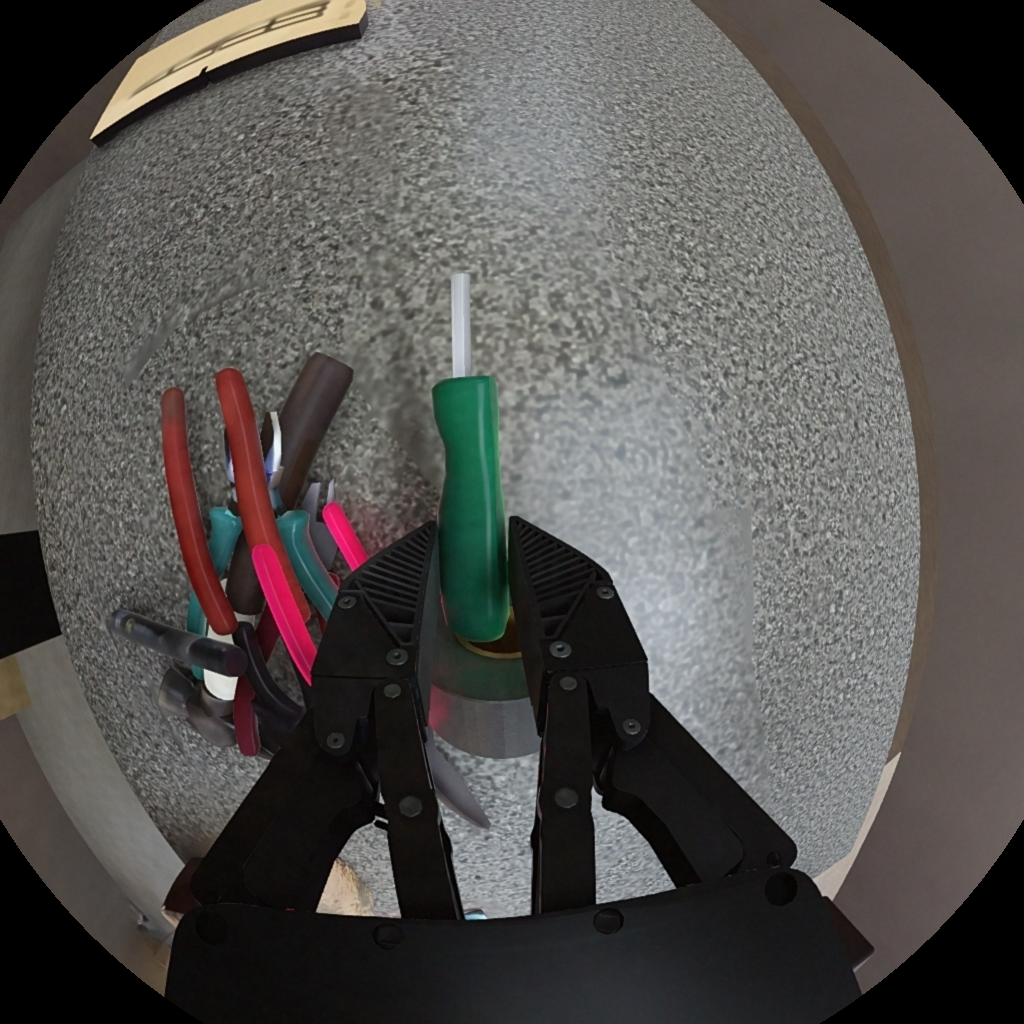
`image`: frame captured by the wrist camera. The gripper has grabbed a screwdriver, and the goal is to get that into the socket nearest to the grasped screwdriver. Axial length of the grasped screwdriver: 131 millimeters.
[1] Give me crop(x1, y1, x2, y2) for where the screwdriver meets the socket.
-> crop(290, 350, 690, 750)
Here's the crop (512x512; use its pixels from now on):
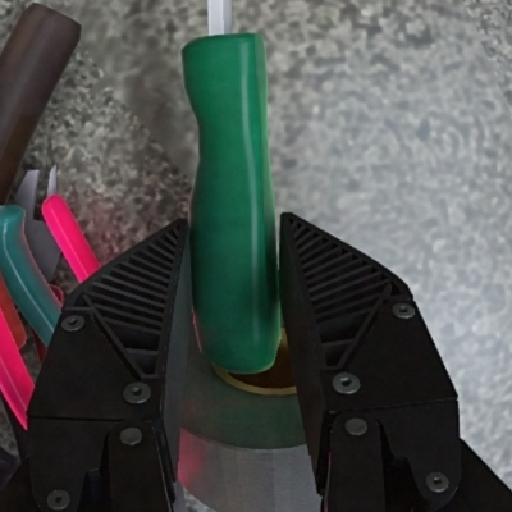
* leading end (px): (245, 365)
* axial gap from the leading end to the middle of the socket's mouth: 2 mm
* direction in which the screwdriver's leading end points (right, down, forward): [0.04, 0.97, 0.25]
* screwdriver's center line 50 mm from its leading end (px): (234, 204)
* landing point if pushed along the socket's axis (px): (245, 369)
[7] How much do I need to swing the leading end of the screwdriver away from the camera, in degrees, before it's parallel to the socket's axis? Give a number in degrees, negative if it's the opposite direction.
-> 12
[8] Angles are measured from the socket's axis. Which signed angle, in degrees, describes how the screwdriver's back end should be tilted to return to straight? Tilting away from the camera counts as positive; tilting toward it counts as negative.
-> -12°
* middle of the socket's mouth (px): (267, 358)
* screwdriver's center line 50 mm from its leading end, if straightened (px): (235, 218)
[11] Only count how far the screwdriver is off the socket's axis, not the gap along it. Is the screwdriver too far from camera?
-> No
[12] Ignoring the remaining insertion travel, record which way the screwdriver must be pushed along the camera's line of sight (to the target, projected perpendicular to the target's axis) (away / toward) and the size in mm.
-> Away, 4 mm
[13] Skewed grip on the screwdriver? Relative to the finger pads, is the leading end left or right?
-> right
